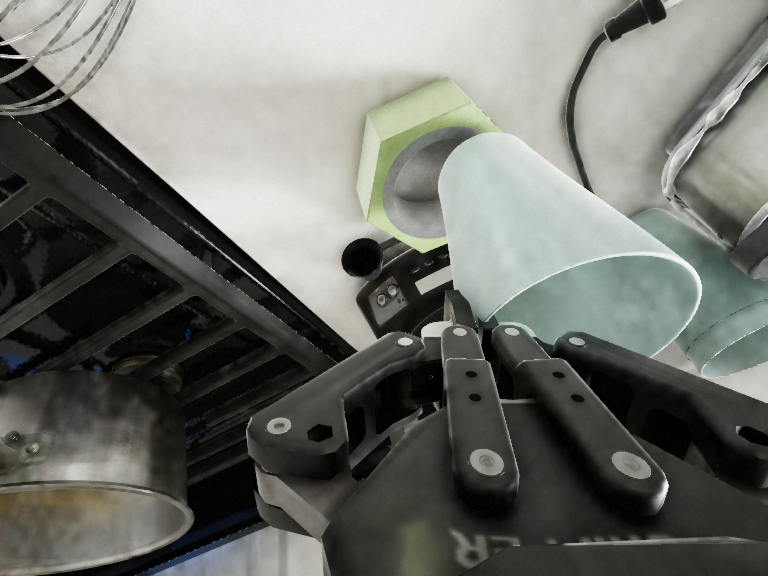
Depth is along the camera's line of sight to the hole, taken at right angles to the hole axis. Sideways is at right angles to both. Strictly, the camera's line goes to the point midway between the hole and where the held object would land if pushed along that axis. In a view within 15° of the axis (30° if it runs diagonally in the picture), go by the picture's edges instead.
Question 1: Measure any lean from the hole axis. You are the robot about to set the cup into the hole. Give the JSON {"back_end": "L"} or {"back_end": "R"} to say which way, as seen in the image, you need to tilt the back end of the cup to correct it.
{"back_end": "R"}
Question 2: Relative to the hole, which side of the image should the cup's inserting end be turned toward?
Left
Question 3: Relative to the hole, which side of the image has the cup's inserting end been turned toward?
Right
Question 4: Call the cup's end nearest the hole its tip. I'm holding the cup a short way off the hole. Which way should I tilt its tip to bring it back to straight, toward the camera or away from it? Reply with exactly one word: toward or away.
toward
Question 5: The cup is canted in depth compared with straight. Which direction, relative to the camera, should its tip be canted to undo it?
Toward the camera
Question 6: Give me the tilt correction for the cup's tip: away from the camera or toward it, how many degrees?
Toward the camera, 4°
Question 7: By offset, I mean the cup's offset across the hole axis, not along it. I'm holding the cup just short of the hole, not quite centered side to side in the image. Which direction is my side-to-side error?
Rightward.
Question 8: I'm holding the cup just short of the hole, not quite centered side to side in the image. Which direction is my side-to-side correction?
Leftward.
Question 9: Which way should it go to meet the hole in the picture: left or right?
Left
